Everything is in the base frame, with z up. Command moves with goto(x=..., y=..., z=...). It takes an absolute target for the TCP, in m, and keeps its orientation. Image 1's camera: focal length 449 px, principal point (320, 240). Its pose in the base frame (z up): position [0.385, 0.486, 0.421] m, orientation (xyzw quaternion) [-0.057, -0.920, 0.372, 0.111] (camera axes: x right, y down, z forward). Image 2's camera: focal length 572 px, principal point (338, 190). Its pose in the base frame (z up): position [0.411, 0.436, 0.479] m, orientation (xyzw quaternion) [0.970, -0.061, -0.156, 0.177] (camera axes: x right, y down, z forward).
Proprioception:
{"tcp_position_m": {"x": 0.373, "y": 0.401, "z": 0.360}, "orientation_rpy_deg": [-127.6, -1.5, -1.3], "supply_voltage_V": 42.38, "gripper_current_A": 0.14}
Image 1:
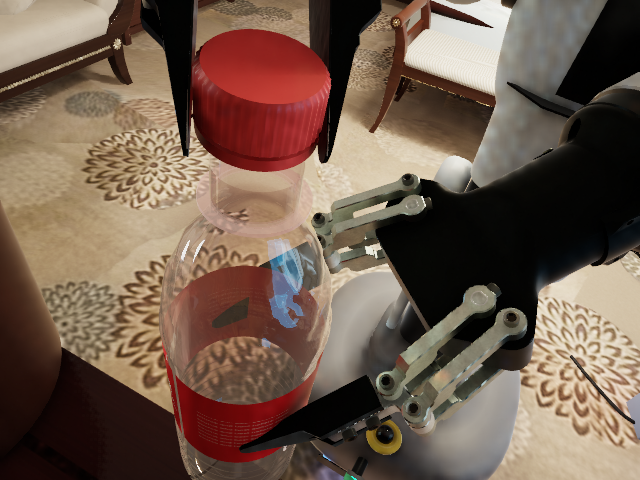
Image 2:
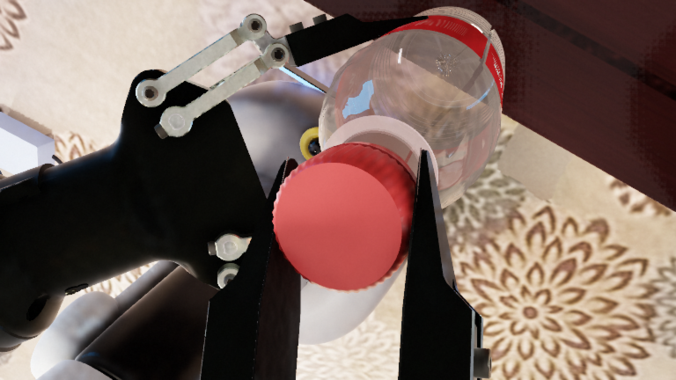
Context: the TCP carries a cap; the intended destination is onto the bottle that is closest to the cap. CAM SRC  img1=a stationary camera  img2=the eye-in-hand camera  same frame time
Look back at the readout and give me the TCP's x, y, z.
{"x": 0.373, "y": 0.401, "z": 0.360}

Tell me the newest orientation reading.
[-127.6, -1.5, -1.3]
